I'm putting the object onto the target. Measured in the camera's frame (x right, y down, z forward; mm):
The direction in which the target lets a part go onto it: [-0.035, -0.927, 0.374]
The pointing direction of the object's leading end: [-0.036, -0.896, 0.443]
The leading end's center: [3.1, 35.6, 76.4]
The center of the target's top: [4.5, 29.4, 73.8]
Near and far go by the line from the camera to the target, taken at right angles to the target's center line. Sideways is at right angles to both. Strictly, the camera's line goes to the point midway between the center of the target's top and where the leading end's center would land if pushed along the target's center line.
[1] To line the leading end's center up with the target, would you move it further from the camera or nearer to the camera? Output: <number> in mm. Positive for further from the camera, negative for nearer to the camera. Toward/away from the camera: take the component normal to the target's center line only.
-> -4.6
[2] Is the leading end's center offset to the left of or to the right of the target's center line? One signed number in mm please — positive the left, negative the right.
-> 1.8
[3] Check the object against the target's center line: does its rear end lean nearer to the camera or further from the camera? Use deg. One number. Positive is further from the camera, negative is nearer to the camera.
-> -4
